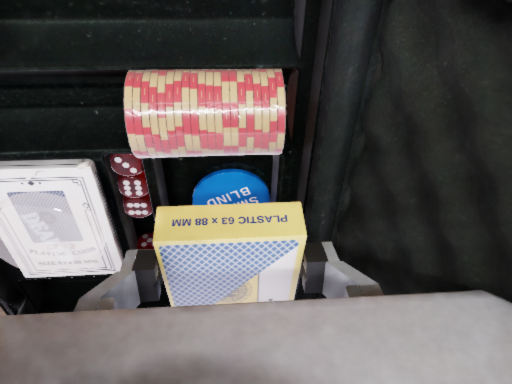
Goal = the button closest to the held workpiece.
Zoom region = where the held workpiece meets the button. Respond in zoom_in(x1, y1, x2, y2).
zoom_in(90, 80, 360, 350)
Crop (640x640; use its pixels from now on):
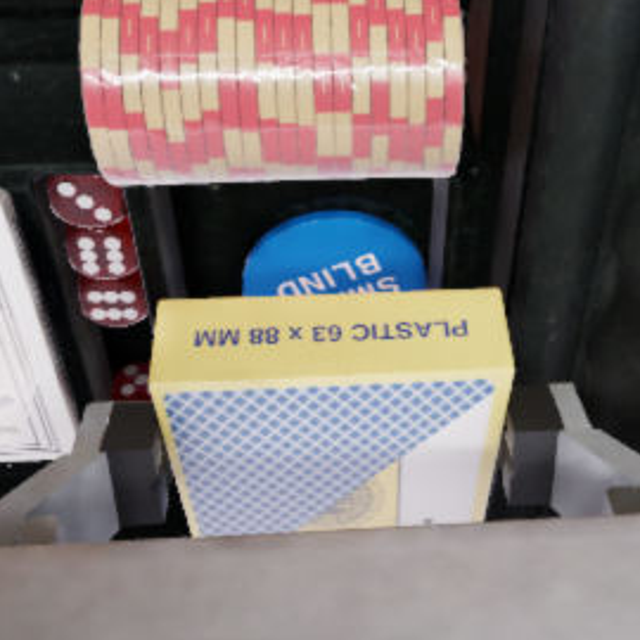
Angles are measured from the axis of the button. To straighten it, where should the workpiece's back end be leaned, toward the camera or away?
It should be leaned toward the camera.
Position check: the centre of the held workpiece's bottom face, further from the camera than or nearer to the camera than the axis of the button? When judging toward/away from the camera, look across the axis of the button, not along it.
Nearer
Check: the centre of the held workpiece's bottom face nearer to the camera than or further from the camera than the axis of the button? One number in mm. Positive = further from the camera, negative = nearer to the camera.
-4.1
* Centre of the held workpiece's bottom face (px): (336, 422)
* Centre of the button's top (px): (335, 290)
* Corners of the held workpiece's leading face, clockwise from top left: (157, 298), (501, 286), (463, 510), (214, 523)
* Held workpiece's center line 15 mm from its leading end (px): (338, 481)
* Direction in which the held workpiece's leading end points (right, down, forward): [-0.07, -0.74, 0.67]
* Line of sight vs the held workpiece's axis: 57 degrees
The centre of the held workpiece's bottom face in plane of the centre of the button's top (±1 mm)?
No
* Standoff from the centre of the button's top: 47.3 mm
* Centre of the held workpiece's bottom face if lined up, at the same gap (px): (341, 433)
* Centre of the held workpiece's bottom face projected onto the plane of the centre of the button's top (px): (331, 279)
